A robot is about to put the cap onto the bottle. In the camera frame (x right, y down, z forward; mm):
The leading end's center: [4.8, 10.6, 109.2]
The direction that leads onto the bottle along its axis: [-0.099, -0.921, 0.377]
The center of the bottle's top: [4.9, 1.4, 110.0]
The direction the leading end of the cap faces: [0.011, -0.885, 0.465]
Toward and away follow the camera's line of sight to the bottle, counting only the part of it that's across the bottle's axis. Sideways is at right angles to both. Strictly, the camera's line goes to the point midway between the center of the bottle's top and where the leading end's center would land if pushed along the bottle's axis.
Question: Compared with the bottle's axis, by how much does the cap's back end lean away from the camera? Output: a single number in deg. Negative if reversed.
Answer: -6
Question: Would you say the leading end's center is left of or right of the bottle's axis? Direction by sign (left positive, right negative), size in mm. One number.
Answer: 1
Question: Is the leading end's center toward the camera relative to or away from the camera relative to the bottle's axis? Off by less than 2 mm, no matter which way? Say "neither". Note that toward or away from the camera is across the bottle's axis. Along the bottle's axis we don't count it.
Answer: away
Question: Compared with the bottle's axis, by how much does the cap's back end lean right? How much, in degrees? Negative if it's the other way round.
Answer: -6
